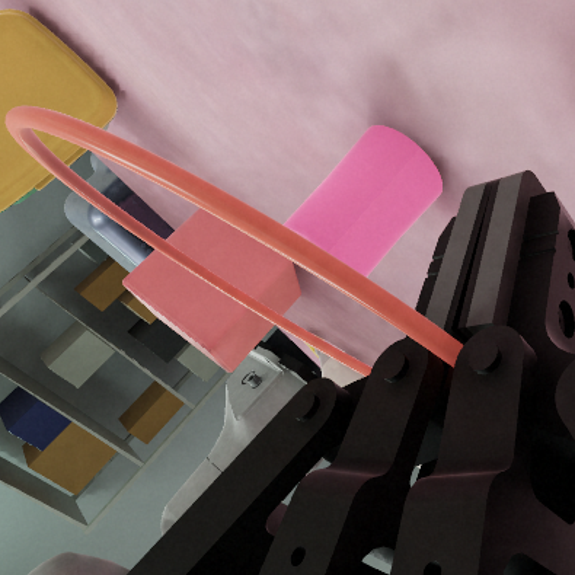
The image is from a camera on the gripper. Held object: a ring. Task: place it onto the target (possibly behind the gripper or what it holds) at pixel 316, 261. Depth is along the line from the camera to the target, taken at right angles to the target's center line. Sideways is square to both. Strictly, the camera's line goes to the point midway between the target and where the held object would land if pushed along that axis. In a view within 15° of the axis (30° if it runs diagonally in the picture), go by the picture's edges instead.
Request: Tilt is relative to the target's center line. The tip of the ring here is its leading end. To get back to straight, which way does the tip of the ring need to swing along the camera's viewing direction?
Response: Away from the camera
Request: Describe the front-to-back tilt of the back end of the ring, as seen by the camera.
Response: Leaning away from the camera
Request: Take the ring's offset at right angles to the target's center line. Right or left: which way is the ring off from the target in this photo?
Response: It's off to the right.
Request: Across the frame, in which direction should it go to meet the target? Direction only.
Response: left
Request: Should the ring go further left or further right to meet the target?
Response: left
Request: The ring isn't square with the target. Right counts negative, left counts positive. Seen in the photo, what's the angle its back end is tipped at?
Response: -8°
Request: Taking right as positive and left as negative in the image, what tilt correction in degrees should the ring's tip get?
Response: 8°
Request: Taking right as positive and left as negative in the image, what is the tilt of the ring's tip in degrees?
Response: -8°
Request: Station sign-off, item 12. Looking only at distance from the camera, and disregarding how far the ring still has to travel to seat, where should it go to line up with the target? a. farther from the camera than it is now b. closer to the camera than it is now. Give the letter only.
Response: a
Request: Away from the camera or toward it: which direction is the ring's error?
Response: Toward the camera.
